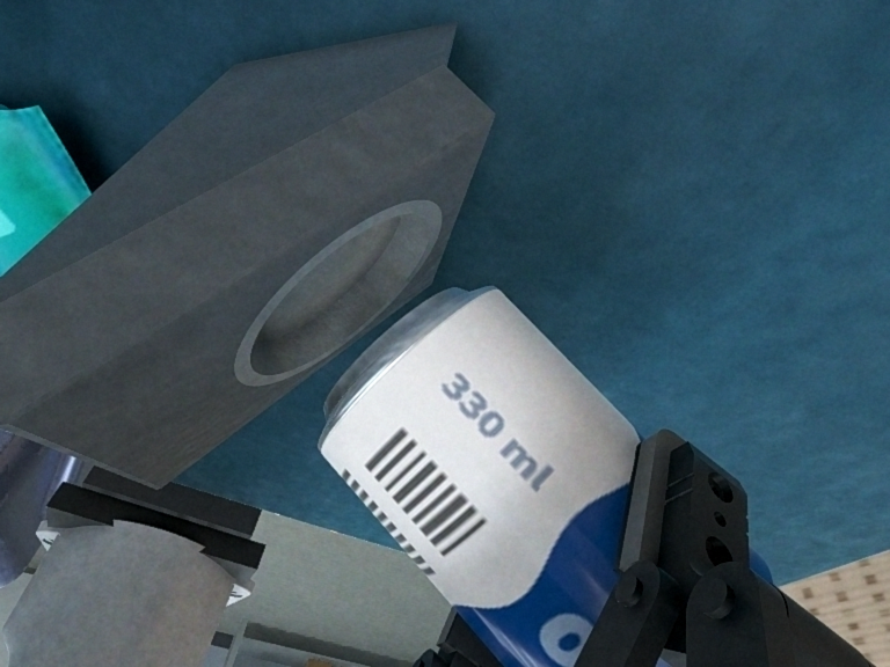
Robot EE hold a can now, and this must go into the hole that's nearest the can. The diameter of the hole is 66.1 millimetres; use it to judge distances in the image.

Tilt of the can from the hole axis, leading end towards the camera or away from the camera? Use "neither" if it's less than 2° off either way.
neither
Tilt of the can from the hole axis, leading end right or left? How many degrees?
0°
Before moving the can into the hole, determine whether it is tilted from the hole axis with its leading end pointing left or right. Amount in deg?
0°
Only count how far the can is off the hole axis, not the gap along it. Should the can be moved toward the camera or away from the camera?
away from the camera
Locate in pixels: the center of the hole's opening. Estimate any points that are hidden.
[347, 298]
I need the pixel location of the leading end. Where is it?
[394, 350]
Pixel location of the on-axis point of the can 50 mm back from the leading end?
[519, 486]
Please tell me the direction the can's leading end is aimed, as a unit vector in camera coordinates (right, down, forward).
[-0.68, -0.72, 0.15]
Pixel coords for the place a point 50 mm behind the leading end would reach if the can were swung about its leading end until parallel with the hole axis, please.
[518, 487]
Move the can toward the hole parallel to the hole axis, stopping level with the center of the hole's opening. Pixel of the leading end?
[343, 294]
